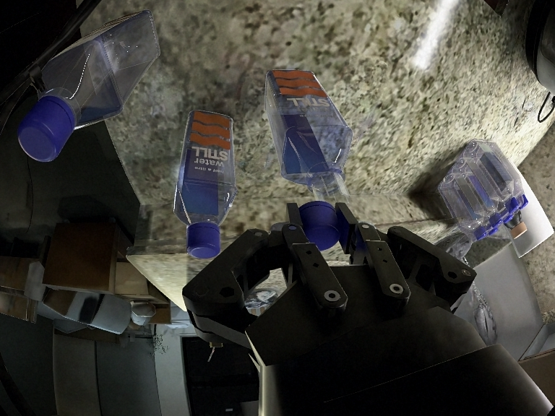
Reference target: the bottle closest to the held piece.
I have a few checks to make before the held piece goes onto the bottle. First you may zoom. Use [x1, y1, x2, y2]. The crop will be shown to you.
[270, 150, 380, 260]
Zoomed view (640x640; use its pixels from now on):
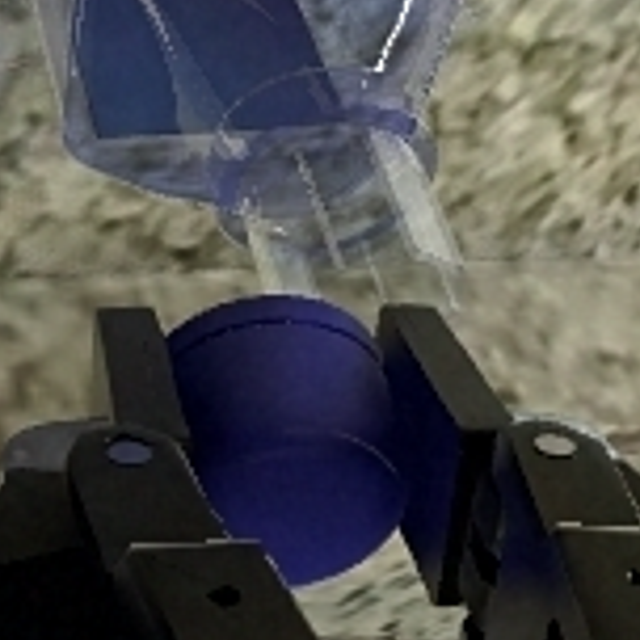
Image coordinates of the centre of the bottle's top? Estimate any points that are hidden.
(375, 312)
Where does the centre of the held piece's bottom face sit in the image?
(261, 385)
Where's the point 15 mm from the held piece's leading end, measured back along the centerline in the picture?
(277, 476)
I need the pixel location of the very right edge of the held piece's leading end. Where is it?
(380, 352)
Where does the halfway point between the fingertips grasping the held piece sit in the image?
(258, 385)
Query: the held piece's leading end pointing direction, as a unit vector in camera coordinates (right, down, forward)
[-0.02, -0.70, 0.72]
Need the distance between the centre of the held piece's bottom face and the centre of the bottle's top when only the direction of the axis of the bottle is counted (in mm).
4.8
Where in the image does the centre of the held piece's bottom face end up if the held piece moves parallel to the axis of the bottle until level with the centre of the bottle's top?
(252, 354)
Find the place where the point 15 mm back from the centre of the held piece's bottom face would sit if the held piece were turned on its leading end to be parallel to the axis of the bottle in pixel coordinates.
(291, 488)
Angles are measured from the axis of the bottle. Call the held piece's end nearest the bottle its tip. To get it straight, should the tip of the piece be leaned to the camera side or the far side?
Lean it 14° to the camera side.
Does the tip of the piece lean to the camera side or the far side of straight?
It leans to the far side, by 14°.
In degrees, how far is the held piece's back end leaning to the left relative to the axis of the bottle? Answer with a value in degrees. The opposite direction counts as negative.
4
